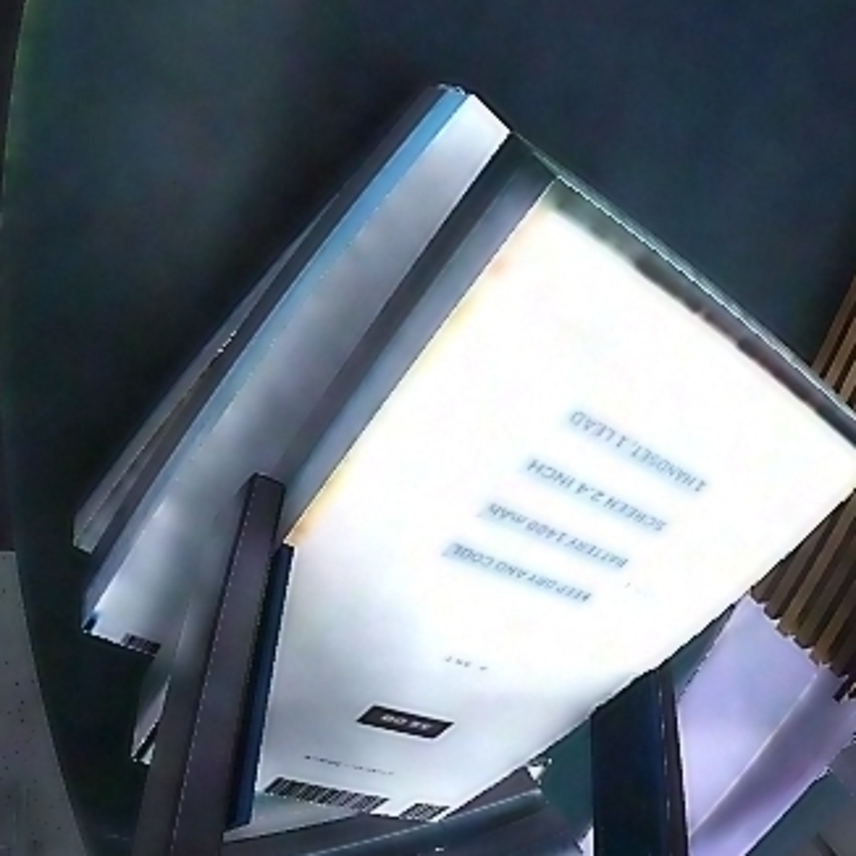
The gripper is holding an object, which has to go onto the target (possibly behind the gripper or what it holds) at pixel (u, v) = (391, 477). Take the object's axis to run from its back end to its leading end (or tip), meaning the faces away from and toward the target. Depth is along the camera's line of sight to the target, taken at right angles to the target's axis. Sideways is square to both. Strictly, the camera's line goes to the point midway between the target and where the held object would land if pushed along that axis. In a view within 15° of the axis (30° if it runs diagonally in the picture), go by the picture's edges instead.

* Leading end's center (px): (453, 558)
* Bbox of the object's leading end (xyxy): [142, 129, 826, 751]
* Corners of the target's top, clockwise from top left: (471, 90), (691, 321), (348, 711), (79, 631)
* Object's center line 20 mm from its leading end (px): (468, 633)
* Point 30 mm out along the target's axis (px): (437, 557)
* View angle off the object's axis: 48 degrees
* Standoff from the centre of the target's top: 27.7 mm
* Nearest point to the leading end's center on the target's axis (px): (433, 550)
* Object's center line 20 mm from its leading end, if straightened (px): (492, 623)
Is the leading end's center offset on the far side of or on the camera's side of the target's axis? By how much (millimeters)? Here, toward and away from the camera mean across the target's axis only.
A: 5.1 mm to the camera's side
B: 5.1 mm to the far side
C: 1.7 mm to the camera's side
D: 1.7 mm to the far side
B
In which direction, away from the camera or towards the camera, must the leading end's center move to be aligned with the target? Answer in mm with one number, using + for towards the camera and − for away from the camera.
5.1
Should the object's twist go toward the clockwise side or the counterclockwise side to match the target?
clockwise
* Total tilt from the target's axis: 14 degrees
